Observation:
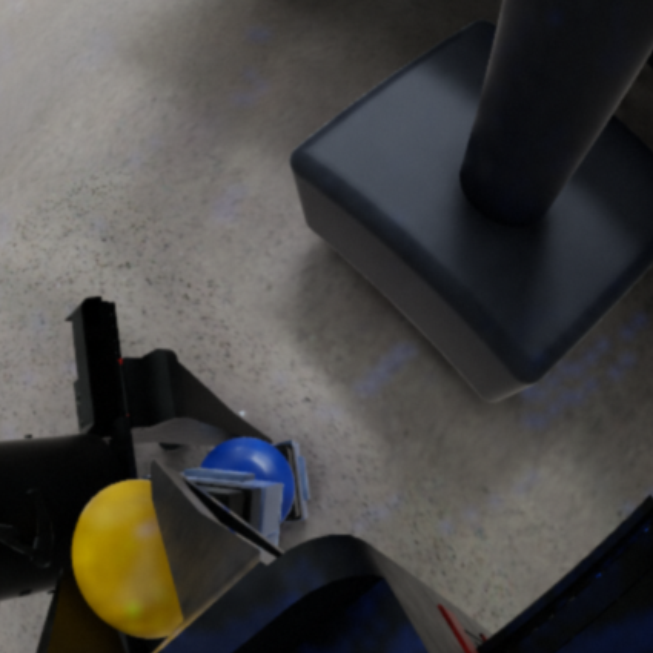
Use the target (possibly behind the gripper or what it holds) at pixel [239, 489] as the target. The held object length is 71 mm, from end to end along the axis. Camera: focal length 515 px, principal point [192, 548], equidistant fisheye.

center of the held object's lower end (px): [227, 527]
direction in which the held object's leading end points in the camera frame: [0.43, -0.18, 0.89]
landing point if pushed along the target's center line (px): [237, 522]
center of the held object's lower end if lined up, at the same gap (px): [229, 491]

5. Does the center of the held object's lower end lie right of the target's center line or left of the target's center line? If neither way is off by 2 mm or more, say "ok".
ok

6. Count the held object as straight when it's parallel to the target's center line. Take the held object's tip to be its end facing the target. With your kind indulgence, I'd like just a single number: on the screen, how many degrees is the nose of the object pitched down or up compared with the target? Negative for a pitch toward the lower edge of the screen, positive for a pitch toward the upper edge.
+2°

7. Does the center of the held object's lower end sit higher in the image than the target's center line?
no

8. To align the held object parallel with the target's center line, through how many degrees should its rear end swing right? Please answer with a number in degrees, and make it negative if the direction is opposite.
7

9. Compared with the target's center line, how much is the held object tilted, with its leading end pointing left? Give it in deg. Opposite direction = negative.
-7
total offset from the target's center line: 13 mm
